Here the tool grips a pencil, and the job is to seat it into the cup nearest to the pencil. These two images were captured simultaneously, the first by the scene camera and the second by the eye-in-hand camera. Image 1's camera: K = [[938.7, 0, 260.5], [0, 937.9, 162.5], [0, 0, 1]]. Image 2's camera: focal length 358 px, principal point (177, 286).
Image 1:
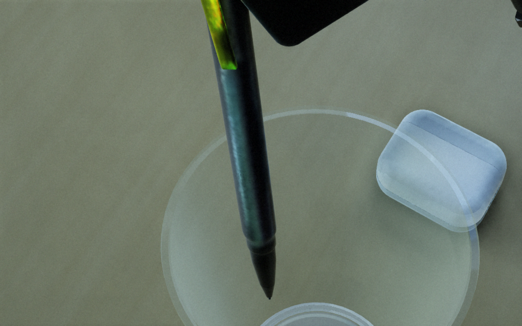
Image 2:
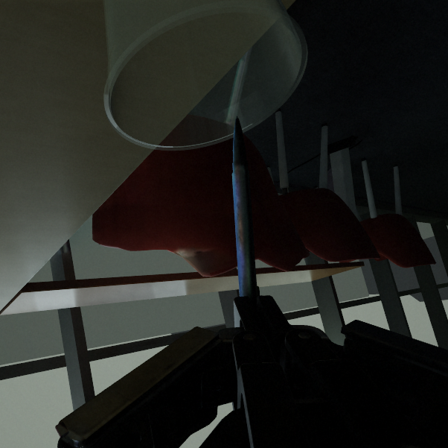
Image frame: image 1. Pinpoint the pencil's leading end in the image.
(269, 298)

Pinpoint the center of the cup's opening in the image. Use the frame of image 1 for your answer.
(318, 237)

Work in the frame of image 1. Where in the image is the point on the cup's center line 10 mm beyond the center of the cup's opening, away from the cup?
(319, 219)

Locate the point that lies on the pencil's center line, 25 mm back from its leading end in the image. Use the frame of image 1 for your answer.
(260, 243)

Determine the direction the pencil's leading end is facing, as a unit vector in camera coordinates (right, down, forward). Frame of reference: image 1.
[0.10, 0.67, 0.73]

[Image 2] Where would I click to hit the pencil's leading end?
(237, 116)

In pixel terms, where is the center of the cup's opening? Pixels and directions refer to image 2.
(204, 96)

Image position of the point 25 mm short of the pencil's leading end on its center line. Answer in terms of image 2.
(239, 161)

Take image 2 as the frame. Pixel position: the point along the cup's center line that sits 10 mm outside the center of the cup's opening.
(209, 115)

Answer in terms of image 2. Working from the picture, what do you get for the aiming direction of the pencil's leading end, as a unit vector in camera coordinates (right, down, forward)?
[-0.04, -0.99, 0.11]

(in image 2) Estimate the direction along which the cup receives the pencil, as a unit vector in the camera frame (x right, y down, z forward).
[-0.20, -0.97, 0.15]

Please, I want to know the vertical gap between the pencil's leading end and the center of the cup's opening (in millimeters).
2.4

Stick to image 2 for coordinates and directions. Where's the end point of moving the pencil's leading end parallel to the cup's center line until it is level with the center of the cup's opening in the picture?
(235, 112)

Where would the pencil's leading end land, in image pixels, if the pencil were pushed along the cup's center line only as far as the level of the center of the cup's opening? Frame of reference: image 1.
(269, 302)

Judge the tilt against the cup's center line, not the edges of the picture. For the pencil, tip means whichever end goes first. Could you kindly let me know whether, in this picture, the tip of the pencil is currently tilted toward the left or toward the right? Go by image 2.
The tip is tilted toward the right.

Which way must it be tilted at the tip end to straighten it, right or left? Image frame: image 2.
left

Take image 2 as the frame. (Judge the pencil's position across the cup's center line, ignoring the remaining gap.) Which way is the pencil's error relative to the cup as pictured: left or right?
Right

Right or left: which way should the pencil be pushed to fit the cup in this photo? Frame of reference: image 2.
It should be pushed to the left.

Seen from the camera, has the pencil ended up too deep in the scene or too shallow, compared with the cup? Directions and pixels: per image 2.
Too deep

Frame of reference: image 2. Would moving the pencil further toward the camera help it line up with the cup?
Yes

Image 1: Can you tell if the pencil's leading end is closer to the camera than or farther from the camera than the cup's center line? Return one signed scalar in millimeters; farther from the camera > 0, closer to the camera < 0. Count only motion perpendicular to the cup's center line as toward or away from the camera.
-20.6

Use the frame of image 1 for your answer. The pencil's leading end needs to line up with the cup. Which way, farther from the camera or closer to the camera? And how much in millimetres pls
20.6 mm farther
